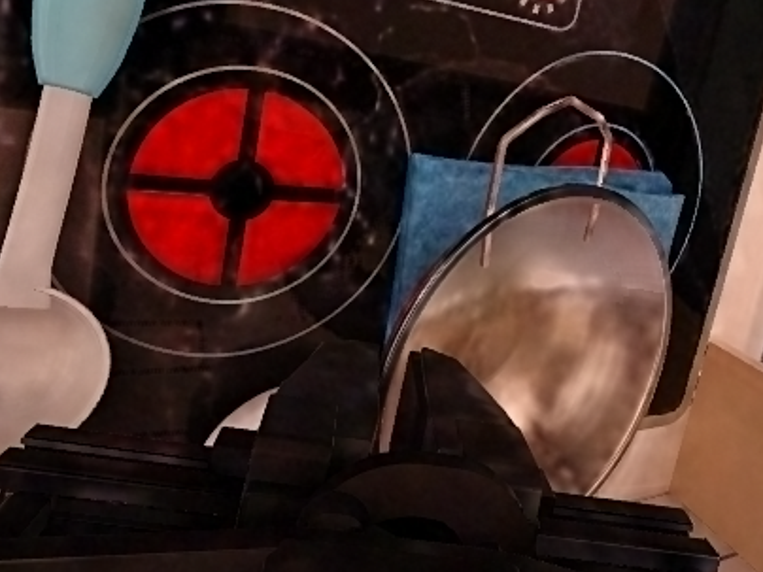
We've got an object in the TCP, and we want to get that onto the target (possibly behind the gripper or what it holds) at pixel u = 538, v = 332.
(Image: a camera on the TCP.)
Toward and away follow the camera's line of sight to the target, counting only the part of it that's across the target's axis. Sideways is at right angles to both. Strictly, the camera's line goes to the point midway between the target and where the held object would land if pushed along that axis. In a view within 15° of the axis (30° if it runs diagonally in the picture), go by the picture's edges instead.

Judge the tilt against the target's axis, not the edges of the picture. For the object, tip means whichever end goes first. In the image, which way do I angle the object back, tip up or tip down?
Tip up
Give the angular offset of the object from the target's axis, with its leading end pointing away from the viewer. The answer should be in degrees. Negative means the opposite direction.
-5.4
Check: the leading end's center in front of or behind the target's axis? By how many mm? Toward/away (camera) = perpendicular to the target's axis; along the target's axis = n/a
31.8 mm in front
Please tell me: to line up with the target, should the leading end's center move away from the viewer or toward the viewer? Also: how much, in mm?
31.8 mm away
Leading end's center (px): (477, 331)
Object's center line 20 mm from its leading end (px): (524, 363)
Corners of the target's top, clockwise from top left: (416, 157), (690, 180), (624, 457), (357, 516)
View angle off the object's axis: 46.8°
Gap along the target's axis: 12.3 mm
